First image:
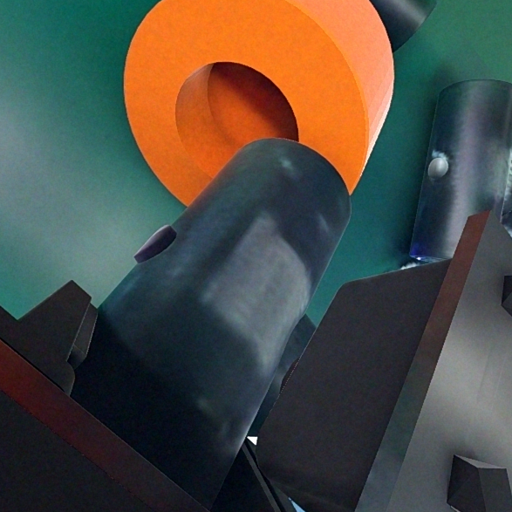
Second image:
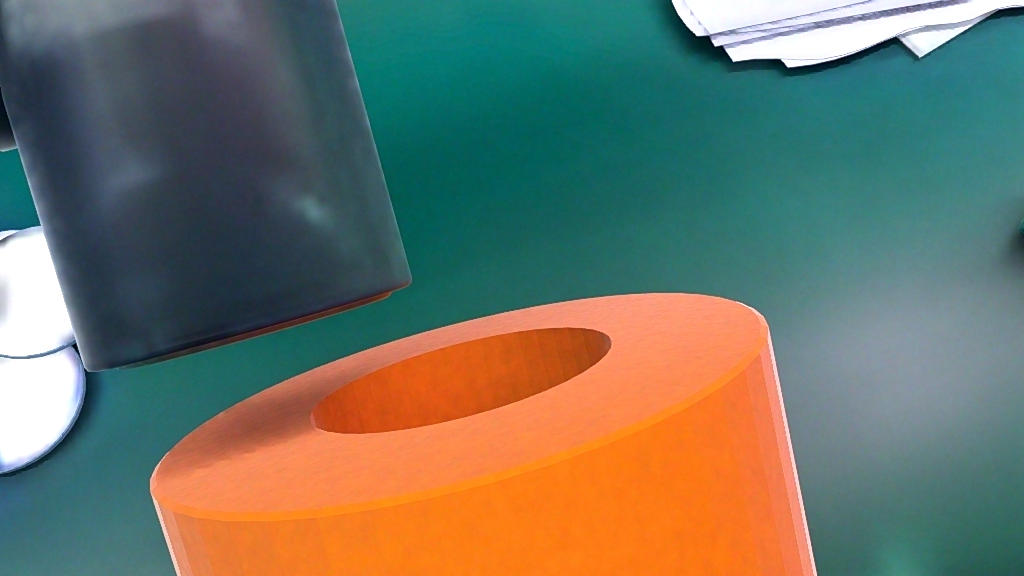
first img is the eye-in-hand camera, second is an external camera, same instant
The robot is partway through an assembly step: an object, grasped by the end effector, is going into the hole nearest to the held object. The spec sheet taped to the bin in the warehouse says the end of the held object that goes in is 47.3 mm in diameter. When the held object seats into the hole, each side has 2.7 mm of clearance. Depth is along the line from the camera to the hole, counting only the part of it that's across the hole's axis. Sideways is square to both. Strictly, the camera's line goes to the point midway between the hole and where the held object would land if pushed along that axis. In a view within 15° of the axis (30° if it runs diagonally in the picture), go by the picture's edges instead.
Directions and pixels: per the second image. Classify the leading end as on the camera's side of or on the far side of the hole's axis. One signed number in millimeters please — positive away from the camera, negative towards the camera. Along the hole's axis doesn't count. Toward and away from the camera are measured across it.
-11.1

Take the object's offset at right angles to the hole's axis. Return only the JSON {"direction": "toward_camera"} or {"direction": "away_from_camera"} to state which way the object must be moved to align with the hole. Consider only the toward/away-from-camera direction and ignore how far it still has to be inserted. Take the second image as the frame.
{"direction": "away_from_camera"}

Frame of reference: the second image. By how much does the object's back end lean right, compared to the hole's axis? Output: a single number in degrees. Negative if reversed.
0

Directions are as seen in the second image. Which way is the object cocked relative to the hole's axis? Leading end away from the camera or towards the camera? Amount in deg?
5° towards

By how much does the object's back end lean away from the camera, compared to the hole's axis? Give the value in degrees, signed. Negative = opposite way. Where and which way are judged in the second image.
5

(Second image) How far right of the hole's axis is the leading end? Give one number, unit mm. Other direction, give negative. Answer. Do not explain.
-28.7

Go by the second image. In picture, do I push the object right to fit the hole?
Yes
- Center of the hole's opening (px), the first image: (233, 131)
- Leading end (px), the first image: (287, 195)
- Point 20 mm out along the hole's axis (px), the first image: (210, 155)
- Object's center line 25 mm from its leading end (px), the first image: (257, 239)
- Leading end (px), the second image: (261, 330)
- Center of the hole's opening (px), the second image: (461, 373)
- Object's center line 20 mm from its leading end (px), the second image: (224, 200)
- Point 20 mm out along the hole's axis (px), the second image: (433, 261)
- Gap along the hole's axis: 17.4 mm
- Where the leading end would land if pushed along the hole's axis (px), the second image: (293, 439)
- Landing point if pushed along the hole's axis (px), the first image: (301, 171)
